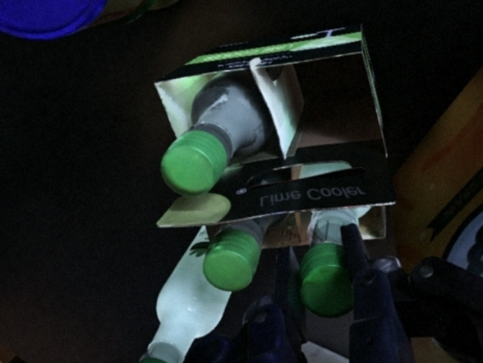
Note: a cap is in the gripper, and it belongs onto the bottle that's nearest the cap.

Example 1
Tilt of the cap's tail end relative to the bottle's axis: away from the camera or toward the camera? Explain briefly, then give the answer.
Leading end at (328, 268)
10 mm back along its center line: (329, 281)
If it were straight, that would be at (326, 284)
The difference has a component of 2.6 px toward the camera
At about 1.92 px/mm, that's 2.6 / 1.92 = 1.4 mm
Its tail end leans asin(1.4 / 10) = 8° that way, so its leading end points away from the camera
Answer: Toward
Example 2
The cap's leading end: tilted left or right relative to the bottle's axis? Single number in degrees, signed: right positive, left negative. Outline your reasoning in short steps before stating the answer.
Leading end at (328, 268)
10 mm back along its center line: (329, 281)
If it were straight, that would be at (326, 284)
The difference has a component of 2.8 px right
At about 2.44 px/mm, that's 2.8 / 2.44 = 1.1 mm
Its tail end leans asin(1.1 / 10) = 6° that way, so its leading end points left
Answer: -6
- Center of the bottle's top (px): (331, 257)
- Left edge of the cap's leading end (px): (298, 266)
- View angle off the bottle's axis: 38 degrees
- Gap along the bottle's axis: 7.4 mm
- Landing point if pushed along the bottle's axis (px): (329, 257)
